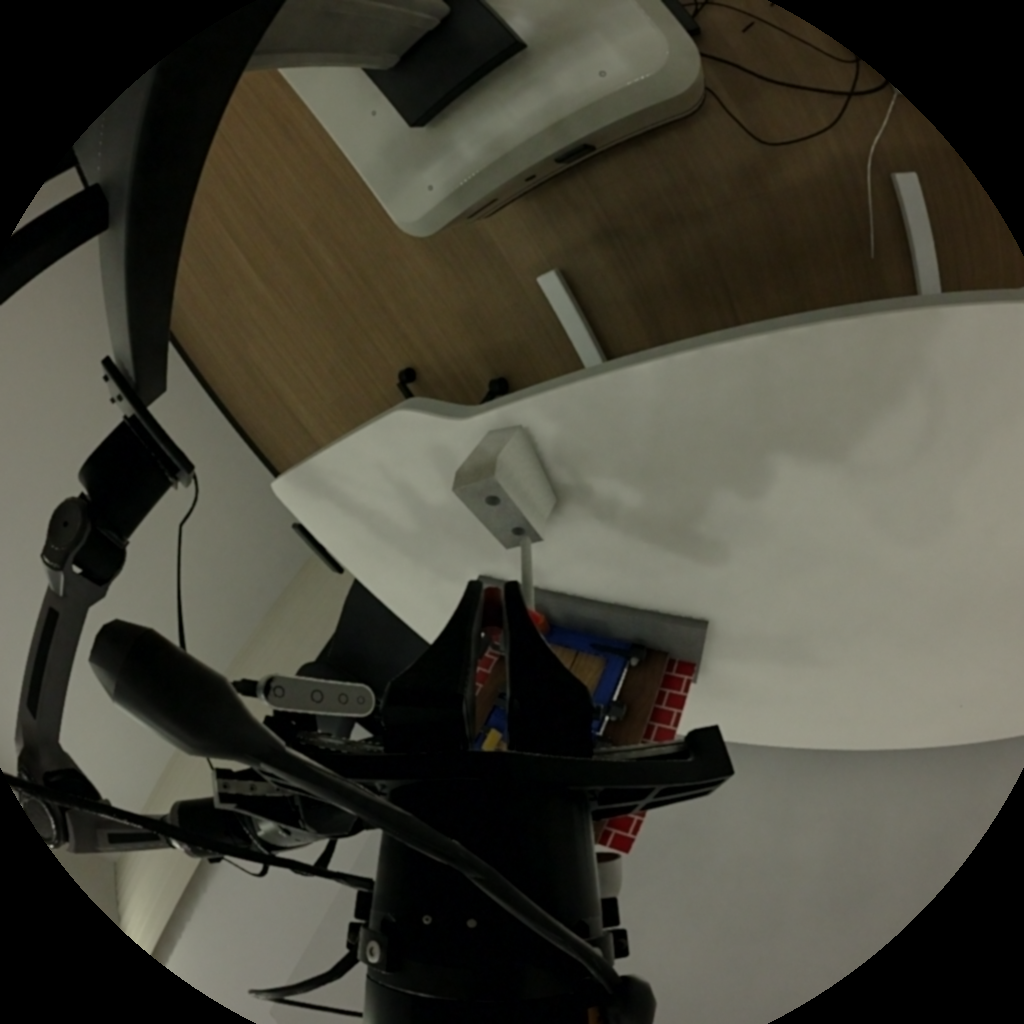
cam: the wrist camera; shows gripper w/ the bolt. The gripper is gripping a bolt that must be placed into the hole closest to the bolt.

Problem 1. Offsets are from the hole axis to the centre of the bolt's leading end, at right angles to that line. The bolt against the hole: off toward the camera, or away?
toward the camera
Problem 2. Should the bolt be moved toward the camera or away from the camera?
away from the camera
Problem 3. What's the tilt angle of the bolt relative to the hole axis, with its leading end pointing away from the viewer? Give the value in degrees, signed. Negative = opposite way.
7
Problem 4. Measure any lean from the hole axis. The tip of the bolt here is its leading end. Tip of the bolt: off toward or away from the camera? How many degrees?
Away, 7°
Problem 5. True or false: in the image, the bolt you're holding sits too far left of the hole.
False
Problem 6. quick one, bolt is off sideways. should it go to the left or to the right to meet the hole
to the left
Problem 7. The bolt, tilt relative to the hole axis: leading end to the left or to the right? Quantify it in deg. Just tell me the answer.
Left, 4°
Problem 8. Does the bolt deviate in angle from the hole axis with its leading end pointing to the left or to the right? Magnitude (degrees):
Left, 4°
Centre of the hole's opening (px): (518,531)
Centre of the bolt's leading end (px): (525,536)
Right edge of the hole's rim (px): (525,531)
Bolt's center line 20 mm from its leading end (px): (526,565)
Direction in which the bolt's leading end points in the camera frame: [0.00, -0.70, 0.72]
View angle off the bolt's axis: 48°
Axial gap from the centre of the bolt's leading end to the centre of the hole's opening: 6 mm
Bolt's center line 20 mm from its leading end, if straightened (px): (524,567)
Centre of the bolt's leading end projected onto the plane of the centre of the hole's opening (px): (526,528)
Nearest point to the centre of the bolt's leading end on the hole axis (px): (517,539)
